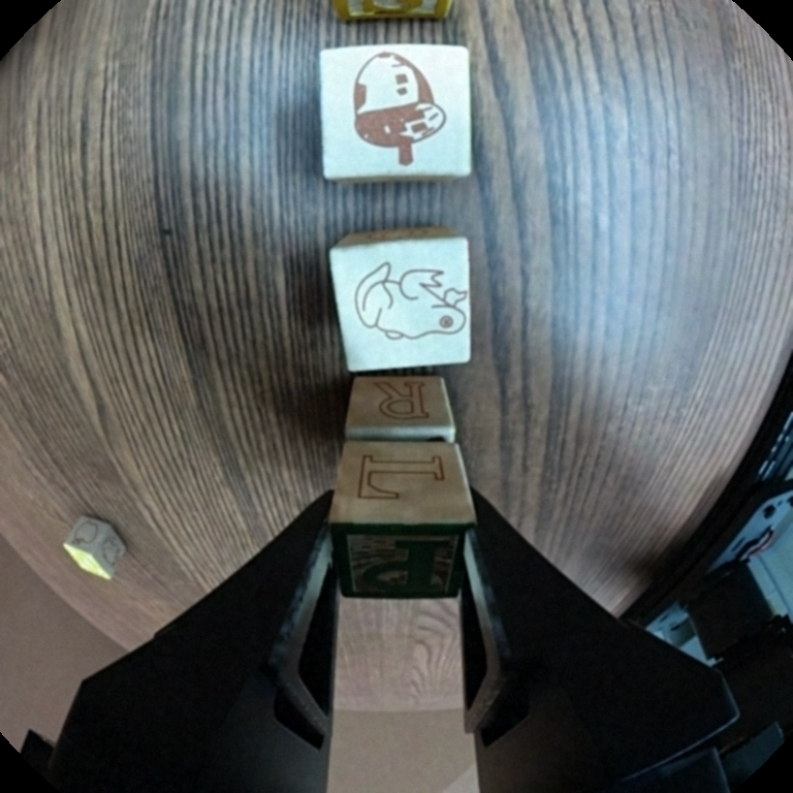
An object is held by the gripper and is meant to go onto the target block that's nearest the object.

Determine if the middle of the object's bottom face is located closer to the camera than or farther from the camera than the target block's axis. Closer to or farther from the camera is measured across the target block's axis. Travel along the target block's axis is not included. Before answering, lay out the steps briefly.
Leading end at (400, 483), target block at (399, 470)
Gap along the axis ≈ 3.2 mm
Pushed straight on, it lands at (400, 475)
Its miss has a component of 4.5 px farther from the camera
Scale that way ≈ 2.47 px/mm
Offset = 4.5 / 2.47 = 1.8 mm
So: farther
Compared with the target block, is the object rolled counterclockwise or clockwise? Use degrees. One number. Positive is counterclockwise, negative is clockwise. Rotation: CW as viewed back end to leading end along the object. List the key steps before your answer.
Across its leading end, its midline runs from (348, 482) to (452, 483)
Matched to the target block, that would run from (348, 482) to (452, 482)
So it's rolled about 1° clockwise
So: -1
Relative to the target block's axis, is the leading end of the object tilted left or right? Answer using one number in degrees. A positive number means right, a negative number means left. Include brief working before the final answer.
Leading end at (400, 483)
20 mm back along its center line: (401, 536)
If it were straight, that would be at (401, 540)
The difference has a component of 0.0 px left
At about 4.13 px/mm, that's 0.0 / 4.13 = 0.0 mm
Its back end leans asin(0.0 / 20) = 0° that way
So: 0
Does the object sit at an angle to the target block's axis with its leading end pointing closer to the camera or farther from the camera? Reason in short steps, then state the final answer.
If it were straight, the object would be seen about 46° from end-on
It's seen about 41° from end-on
Its back end leans 46 - 41 = 5° closer to the camera, so its leading end points farther from the camera
So: farther
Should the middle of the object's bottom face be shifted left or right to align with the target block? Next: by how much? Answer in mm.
0.2 mm left
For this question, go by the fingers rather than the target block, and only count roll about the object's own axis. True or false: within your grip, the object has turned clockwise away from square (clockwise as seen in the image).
True
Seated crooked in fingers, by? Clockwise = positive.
+2°
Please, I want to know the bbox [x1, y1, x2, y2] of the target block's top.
[343, 428, 456, 504]
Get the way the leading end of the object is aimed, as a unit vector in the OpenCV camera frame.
[0.00, -0.45, 0.89]
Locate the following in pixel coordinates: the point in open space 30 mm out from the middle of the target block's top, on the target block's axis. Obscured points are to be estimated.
(400, 559)
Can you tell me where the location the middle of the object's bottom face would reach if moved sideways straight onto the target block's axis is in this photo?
(399, 478)
